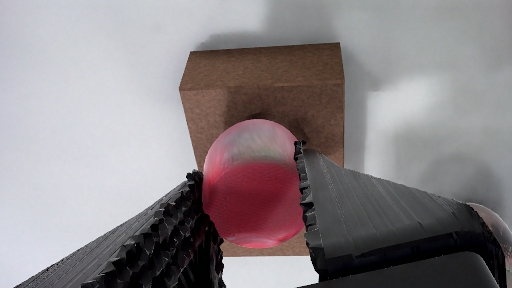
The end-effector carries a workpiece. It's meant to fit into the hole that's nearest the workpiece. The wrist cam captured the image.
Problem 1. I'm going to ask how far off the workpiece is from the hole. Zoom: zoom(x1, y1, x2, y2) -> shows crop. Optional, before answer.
zoom(110, 0, 390, 280)
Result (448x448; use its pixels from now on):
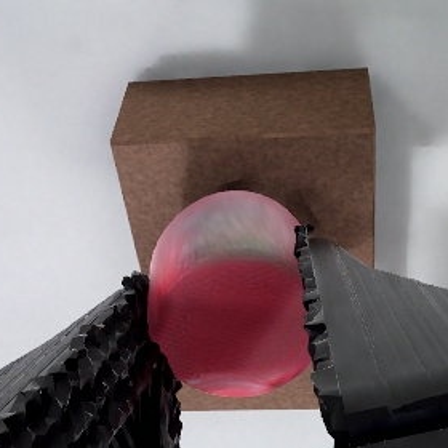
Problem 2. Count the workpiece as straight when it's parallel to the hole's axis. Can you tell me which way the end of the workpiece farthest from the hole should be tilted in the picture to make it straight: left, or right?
Left
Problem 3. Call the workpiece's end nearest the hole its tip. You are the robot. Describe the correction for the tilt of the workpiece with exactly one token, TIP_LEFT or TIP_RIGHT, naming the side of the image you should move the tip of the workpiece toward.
TIP_RIGHT
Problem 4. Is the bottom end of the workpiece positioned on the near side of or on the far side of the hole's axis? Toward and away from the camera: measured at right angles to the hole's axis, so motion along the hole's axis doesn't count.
Near side
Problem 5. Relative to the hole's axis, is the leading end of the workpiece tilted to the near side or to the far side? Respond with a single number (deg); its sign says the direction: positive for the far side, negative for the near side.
0
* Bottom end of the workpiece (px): [231, 271]
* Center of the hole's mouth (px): [249, 255]
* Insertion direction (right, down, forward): [0.06, -0.64, 0.76]
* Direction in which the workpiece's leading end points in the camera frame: [-0.07, -0.65, 0.75]
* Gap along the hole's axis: 14 mm
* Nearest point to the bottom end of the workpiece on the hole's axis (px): [245, 309]
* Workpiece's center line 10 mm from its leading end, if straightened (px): [227, 313]
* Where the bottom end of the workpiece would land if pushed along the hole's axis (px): [236, 218]
